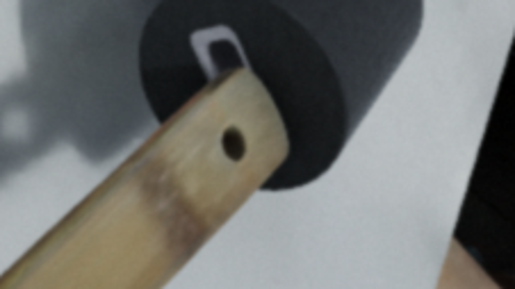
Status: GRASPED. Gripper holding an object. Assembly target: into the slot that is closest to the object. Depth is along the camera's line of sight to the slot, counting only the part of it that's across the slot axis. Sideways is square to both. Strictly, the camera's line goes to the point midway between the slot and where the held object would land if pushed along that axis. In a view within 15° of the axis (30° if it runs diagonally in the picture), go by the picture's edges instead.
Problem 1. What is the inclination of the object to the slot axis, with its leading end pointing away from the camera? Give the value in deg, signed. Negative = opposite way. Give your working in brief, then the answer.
Leading end at (264, 103)
50 mm back along its center line: (139, 224)
If it were straight, that would be at (161, 223)
The difference has a component of 16.9 px away from the camera
At about 3.31 px/mm, that's 16.9 / 3.31 = 5.1 mm
Its back end leans asin(5.1 / 50) = 6° that way, so its leading end points towards the camera
Answer: -6
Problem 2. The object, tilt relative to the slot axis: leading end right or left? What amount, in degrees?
right, 4 degrees
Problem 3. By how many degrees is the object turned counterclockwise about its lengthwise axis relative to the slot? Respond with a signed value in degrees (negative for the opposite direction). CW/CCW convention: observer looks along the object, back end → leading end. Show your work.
Across its leading end, its midline runs from (247, 72) to (280, 134)
Matched to the slot, that would run from (250, 71) to (278, 134)
So it's rolled about 5° counterclockwise
Answer: 5
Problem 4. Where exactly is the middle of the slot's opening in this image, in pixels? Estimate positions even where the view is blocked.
(236, 90)
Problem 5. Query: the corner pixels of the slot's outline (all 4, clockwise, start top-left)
(196, 45), (231, 36), (277, 137), (240, 142)
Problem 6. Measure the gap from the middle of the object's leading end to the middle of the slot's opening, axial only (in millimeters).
0.6 mm
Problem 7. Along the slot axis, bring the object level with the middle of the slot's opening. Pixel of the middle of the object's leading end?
(265, 102)
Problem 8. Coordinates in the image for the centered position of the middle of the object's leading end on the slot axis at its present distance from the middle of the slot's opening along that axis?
(235, 91)
